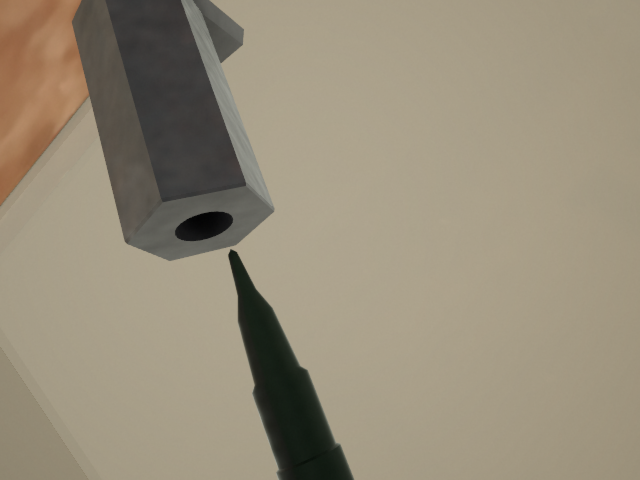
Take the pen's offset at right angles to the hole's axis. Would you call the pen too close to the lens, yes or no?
Yes

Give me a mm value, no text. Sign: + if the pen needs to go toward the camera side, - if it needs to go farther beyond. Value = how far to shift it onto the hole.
-2.7

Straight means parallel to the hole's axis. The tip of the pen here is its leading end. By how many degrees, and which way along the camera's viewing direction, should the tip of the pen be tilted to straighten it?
3° away from the camera

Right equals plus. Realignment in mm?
-3.0 mm

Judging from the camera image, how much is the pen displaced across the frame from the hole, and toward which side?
3.0 mm toward the right

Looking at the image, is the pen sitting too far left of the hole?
No

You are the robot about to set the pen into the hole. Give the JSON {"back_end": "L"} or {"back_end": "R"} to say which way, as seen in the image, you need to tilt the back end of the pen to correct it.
{"back_end": "L"}

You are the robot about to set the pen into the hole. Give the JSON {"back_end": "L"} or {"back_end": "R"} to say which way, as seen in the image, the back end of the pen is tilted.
{"back_end": "R"}
